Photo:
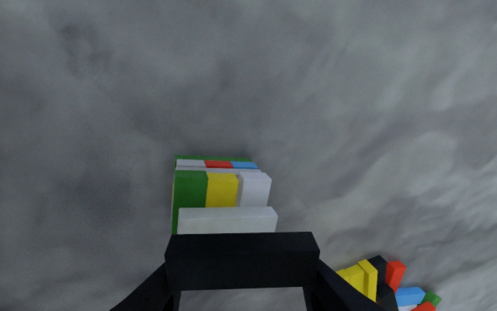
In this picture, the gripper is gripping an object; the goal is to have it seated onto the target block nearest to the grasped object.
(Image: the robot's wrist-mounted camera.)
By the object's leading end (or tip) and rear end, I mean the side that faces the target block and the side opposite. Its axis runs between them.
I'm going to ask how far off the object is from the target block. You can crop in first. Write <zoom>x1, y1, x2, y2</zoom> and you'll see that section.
<zoom>150, 121, 340, 311</zoom>
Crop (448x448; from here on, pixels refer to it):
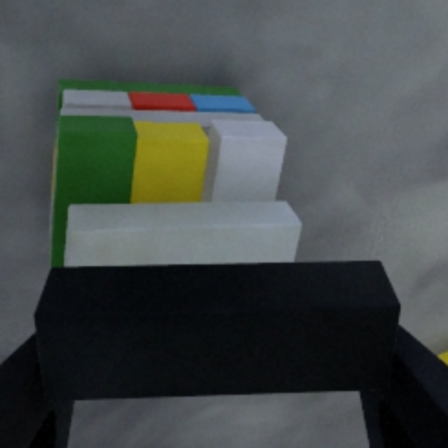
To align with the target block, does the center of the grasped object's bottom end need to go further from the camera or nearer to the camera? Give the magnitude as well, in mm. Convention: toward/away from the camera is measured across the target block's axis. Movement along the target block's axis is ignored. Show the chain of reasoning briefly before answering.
Leading end at (218, 303), target block at (170, 171)
Gap along the axis ≈ 40.1 mm
Pushed straight on, it lands at (169, 181)
Its miss has a component of 8.0 px further from the camera
Scale that way ≈ 3.9 px/mm
Offset = 8.0 / 3.9 = 2.1 mm
So: 2.1 mm nearer
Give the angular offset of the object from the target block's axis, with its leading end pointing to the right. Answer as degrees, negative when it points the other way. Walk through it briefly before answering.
Leading end at (218, 303)
10 mm back along its center line: (220, 354)
If it were straight, that would be at (236, 351)
The difference has a component of 16.8 px to the left
At about 7.11 px/mm, that's 16.8 / 7.11 = 2.4 mm
Its rear end leans asin(2.4 / 10) = 14° that way, so its leading end points to the right
So: 14
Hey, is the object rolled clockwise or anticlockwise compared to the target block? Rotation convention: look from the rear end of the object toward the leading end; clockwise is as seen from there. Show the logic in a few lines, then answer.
Across its leading end, its midline runs from (55, 307) to (375, 299)
Matched to the target block, that would run from (54, 289) to (371, 317)
So it's rolled about 8° anticlockwise
So: Anticlockwise
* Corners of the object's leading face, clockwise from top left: (50, 265), (381, 258), (370, 338), (60, 347)
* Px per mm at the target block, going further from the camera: 3.9
